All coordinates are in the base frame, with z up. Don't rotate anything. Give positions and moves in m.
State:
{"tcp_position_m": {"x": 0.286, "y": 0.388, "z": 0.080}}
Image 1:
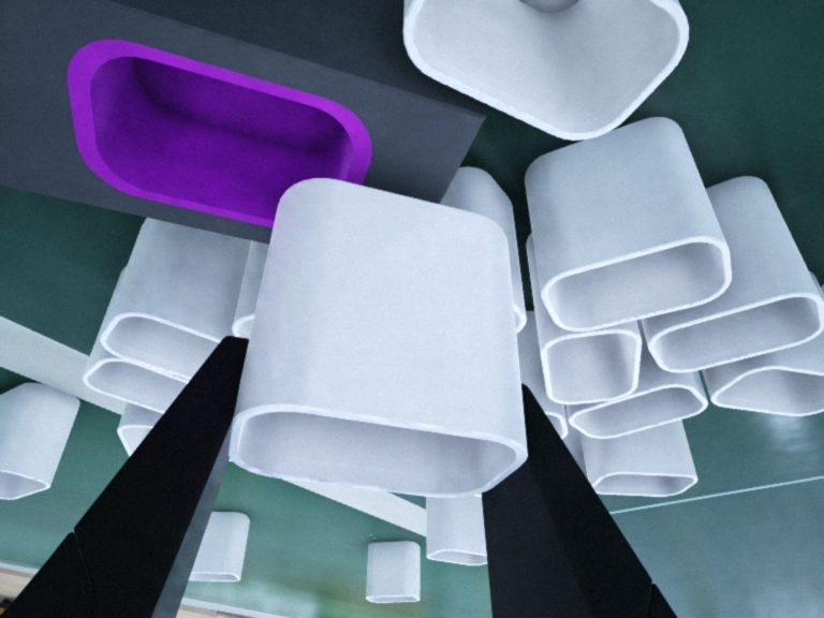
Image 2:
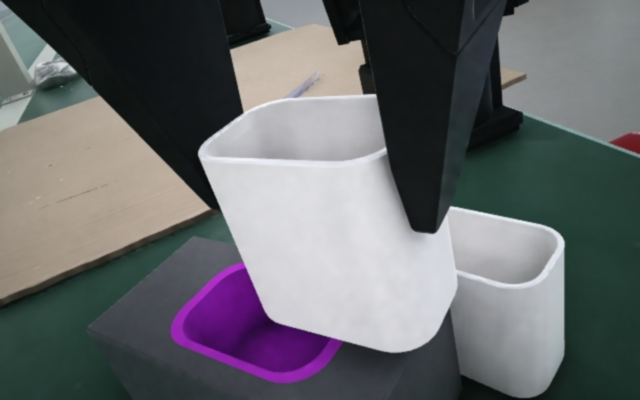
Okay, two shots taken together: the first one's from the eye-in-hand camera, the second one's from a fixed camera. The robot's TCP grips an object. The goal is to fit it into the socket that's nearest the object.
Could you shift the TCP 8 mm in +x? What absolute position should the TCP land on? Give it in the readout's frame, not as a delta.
{"x": 0.294, "y": 0.388, "z": 0.080}
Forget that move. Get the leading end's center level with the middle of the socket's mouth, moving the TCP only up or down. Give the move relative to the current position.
{"x": 0.000, "y": 0.000, "z": -0.015}
